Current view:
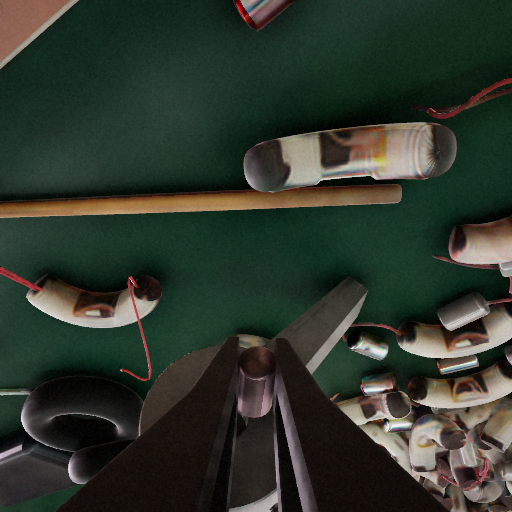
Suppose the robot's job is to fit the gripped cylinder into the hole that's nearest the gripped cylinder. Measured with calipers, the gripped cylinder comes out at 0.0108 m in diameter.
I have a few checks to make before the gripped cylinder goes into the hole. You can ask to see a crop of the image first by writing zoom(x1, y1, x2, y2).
zoom(190, 330, 360, 500)
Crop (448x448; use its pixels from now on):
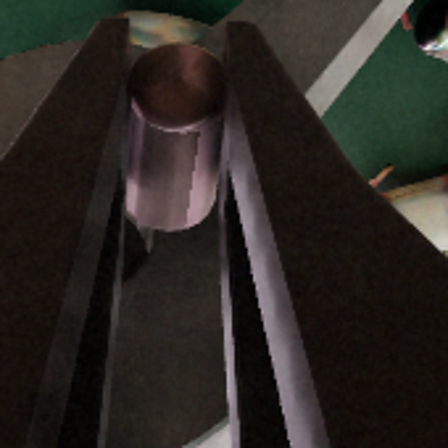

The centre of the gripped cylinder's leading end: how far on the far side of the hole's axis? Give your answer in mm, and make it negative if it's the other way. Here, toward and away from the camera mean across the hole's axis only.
-1

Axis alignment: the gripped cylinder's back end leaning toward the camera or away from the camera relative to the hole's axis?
Away

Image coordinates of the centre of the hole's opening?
(89, 226)

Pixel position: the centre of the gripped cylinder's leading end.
(166, 189)

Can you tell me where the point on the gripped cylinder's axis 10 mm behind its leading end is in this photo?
(174, 133)

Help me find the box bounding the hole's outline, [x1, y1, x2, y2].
[24, 166, 153, 292]

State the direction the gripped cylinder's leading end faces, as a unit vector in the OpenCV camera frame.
[-0.08, 0.81, 0.58]

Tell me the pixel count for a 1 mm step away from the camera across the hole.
8.2

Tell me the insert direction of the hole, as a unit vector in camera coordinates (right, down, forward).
[-0.07, 0.70, 0.71]

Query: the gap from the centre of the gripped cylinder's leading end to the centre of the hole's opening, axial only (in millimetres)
13

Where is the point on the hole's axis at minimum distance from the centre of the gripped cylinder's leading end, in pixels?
(91, 179)

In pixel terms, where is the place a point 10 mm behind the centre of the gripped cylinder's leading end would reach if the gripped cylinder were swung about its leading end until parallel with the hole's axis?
(172, 147)

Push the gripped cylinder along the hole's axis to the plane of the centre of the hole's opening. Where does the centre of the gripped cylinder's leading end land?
(160, 236)
